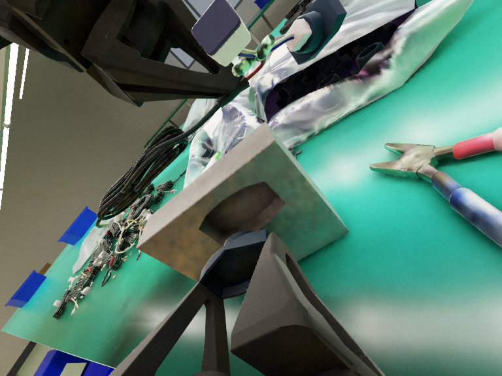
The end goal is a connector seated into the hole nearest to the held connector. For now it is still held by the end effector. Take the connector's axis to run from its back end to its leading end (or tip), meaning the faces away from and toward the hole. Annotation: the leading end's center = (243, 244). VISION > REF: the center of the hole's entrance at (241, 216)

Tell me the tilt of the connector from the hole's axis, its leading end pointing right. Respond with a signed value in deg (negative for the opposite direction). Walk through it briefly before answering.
Leading end at (243, 244)
20 mm back along its center line: (242, 267)
If it were straight, that would be at (245, 270)
The difference has a component of 3.2 px left
At about 1.7 px/mm, that's 3.2 / 1.7 = 1.9 mm
Its back end leans asin(1.9 / 20) = 5° that way, so its leading end points right
Answer: +5
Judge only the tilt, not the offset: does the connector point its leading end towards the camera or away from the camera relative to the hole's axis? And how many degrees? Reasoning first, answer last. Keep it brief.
If it were straight, the connector would be seen about 48° from end-on
It's seen about 41° from end-on
Its back end leans 48 - 41 = 7° towards the camera, so its leading end points away from the camera
Answer: 7° away
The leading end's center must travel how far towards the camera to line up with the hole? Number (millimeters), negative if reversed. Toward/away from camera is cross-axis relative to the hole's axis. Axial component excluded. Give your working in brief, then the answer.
Leading end at (243, 244), hole at (241, 216)
Gap along the axis ≈ 7.1 mm
Pushed straight in, it lands at (242, 236)
Its miss has a component of 20.8 px away from the camera
Scale that way ≈ 1.1 px/mm
Offset = 20.8 / 1.1 = 18.9 mm
Answer: +18.9
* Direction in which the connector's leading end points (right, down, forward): [0.01, -0.45, 0.89]
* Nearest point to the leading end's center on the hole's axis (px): (241, 223)
